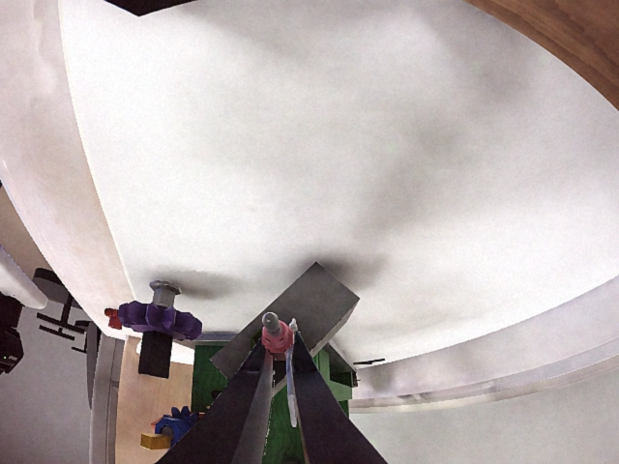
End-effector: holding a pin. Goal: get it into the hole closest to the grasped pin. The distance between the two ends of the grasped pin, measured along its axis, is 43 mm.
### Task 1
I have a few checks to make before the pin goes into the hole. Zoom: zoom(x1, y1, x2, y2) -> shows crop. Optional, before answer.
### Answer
zoom(250, 300, 350, 400)
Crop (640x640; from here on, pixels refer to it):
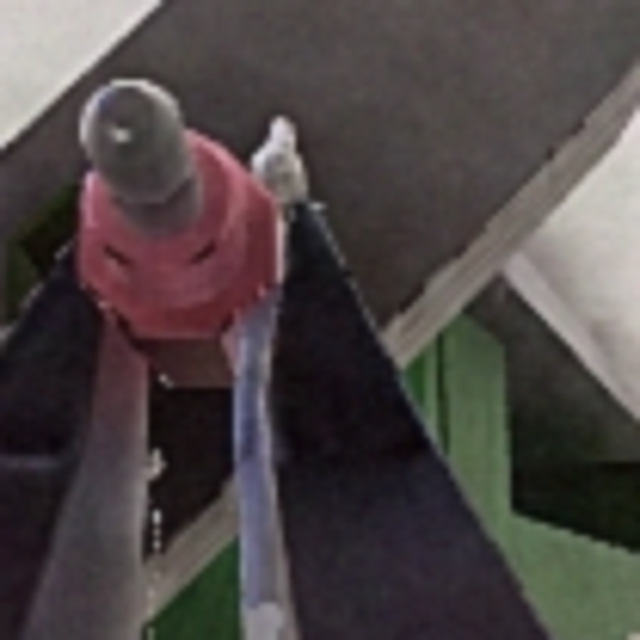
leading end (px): (205, 306)
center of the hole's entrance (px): (106, 281)
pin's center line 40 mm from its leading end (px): (132, 131)
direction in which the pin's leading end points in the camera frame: [-0.01, 0.53, 0.85]
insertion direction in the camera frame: [-0.03, 0.53, 0.85]
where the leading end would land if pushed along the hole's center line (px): (213, 330)
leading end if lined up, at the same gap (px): (90, 253)
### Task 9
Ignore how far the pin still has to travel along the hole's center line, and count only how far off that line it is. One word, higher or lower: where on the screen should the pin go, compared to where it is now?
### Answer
higher
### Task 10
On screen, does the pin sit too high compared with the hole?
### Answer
No
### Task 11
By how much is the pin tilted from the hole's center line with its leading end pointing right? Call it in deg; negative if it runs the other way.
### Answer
+1
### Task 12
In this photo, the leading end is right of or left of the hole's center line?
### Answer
right
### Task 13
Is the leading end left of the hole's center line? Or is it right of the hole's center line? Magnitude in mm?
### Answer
right, 7.0 mm
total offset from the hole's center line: 7.6 mm
